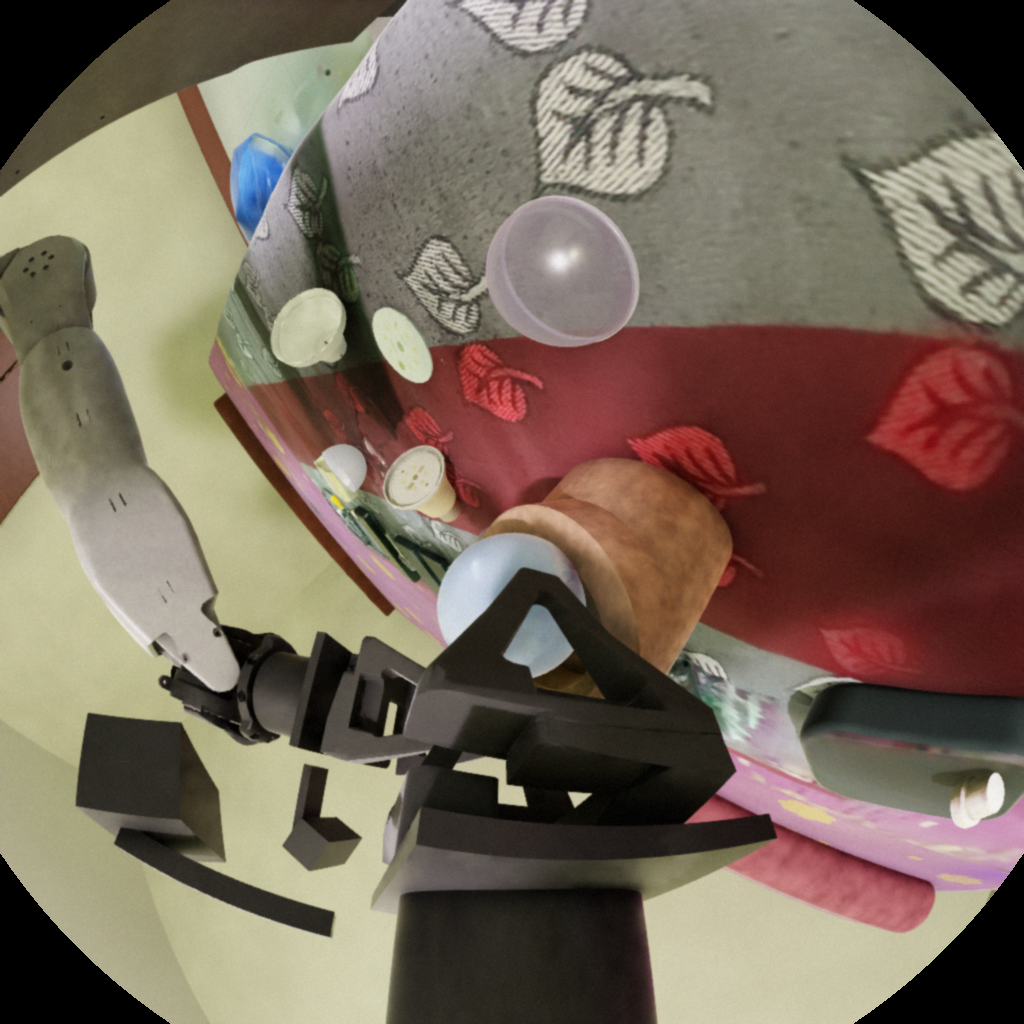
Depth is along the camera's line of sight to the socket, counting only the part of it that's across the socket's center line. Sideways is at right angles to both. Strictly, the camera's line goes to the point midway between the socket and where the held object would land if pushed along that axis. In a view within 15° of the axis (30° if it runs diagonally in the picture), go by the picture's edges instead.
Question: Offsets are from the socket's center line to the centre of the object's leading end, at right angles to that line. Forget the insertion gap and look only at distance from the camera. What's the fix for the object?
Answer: Move it away from the camera.
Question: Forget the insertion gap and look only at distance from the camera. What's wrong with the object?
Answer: Too close to the camera.
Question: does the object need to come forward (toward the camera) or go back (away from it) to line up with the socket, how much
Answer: back, 8.6 mm
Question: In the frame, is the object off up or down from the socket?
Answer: up
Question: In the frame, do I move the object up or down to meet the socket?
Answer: down
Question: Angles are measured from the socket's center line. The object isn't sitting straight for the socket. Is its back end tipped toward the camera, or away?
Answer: Toward
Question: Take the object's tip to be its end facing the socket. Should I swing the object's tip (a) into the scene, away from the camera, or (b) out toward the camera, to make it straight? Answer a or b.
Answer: b
